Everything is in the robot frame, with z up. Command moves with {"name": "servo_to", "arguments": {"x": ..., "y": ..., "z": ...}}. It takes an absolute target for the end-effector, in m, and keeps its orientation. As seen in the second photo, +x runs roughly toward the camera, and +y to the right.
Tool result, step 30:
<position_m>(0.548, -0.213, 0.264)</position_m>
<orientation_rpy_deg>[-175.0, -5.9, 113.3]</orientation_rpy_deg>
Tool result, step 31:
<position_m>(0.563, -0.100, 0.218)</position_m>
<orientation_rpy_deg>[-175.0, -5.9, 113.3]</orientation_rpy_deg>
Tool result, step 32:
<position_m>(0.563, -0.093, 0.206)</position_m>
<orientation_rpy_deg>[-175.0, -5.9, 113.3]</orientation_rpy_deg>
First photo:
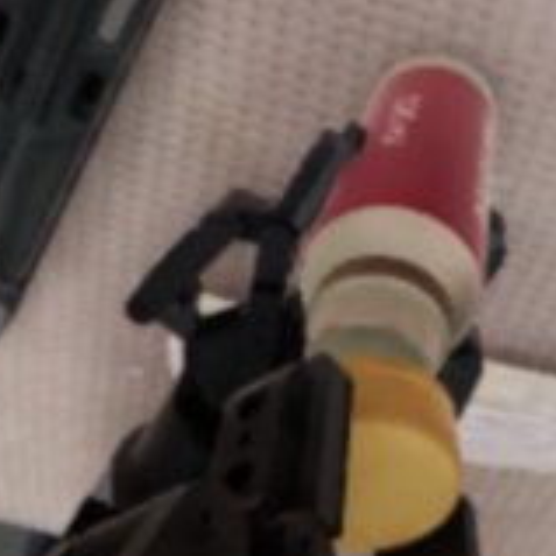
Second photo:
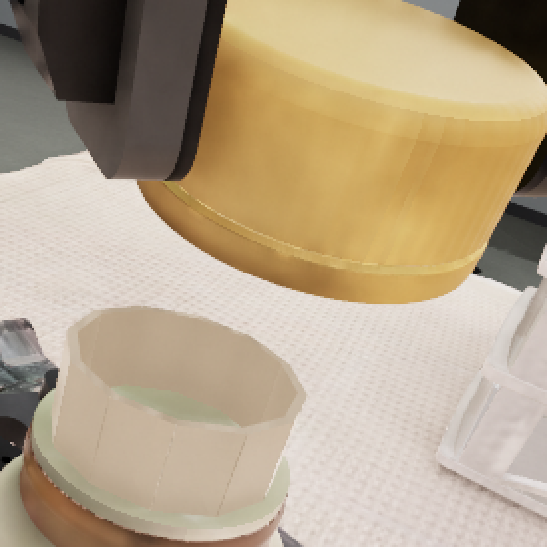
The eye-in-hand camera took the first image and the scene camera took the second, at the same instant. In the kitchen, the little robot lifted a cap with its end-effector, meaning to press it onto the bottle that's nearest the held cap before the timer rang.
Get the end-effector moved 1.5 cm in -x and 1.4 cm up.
{"name": "servo_to", "arguments": {"x": 0.548, "y": -0.093, "z": 0.220}}
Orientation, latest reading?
[-175.0, -5.9, 113.3]
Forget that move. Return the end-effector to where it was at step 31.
{"name": "servo_to", "arguments": {"x": 0.563, "y": -0.100, "z": 0.218}}
